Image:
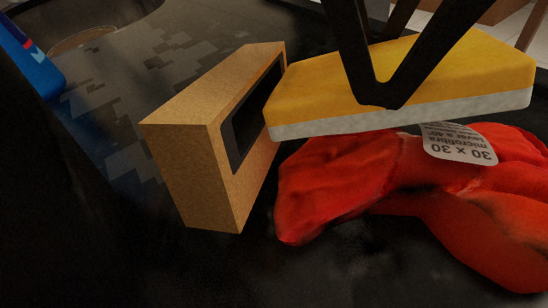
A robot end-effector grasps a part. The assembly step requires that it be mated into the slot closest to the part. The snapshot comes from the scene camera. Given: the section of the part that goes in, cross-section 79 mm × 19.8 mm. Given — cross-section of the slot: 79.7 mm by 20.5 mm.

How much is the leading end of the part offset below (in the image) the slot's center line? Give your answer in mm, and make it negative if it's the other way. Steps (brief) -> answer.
Leading end at [280, 97], slot at [263, 100]
Gap along the axis ≈ 3.1 mm
Pushed straight in, it lands at [275, 97]
Its miss has a component of 2.3 px toward the top of the picture
Scale that way ≈ 1.8 px/mm
Offset = 2.3 / 1.8 = 1.3 mm
Answer: -1.3

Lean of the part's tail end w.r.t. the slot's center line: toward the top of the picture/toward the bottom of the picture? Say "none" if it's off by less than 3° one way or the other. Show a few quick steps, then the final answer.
Leading end at [280, 97]
50 mm back along its center line: [368, 80]
If it were straight, that would be at [368, 96]
The difference has a component of 15.9 px toward the top of the picture
At about 1.88 px/mm, that's 15.9 / 1.88 = 8.5 mm
Its tail end leans asin(8.5 / 50) = 10° that way, so its leading end points toward the bottom of the picture
Answer: Up

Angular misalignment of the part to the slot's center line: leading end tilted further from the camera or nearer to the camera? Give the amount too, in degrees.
Further, 2°

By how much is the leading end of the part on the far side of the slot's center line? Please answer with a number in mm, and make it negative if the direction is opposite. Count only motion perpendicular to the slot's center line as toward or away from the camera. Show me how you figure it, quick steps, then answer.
Leading end at [280, 97], slot at [263, 100]
Gap along the axis ≈ 3.1 mm
Pushed straight in, it lands at [275, 97]
Its miss has a component of 12.3 px further from the camera
Scale that way ≈ 0.53 px/mm
Offset = 12.3 / 0.53 = 23.2 mm
Answer: 23.2

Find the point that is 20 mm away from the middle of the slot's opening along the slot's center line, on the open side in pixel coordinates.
[301, 99]

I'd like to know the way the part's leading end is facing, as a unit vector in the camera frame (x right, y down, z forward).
[-0.93, 0.12, 0.34]

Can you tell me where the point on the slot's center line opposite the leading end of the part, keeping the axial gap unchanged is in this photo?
[269, 100]
